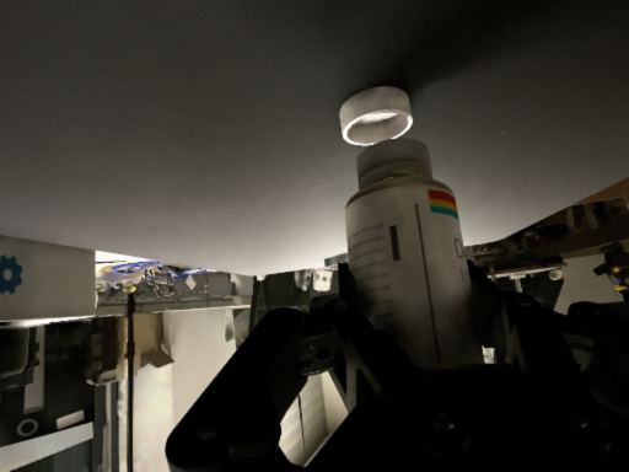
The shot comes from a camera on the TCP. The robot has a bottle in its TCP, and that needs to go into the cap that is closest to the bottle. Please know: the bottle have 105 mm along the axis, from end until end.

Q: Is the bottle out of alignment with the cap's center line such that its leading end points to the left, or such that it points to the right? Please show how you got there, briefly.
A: Leading end at (391,158)
50 mm back along its center line: (404,256)
If it were straight, that would be at (409,258)
The difference has a component of 4.8 px to the left
At about 2.25 px/mm, that's 4.8 / 2.25 = 2.1 mm
Its tail end leans asin(2.1 / 50) = 2° that way, so its leading end points to the right
Final answer: Right

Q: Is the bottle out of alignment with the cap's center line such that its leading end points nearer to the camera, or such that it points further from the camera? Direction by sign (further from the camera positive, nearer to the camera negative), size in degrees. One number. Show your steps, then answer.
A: If it were straight, the bottle would be seen about 69° from end-on
It's seen about 61° from end-on
Its tail end leans 69 - 61 = 8° nearer to the camera, so its leading end points further from the camera
Final answer: 8

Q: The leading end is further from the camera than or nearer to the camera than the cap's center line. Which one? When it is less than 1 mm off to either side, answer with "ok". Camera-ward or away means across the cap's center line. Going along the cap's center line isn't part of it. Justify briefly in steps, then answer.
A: Leading end at (391,158), cap at (377,129)
Gap along the axis ≈ 27.1 mm
Pushed straight in, it lands at (383,108)
Its miss has a component of 18.8 px nearer to the camera
Scale that way ≈ 0.89 px/mm
Offset = 18.8 / 0.89 = 21.1 mm
Final answer: Nearer

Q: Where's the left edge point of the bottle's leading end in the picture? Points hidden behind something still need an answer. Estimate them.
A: (356,164)

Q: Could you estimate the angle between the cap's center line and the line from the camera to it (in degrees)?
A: 64 degrees

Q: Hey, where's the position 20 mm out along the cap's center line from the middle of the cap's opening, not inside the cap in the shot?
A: (382,162)

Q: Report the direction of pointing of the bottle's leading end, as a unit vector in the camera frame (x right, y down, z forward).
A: [-0.05, -0.95, 0.31]
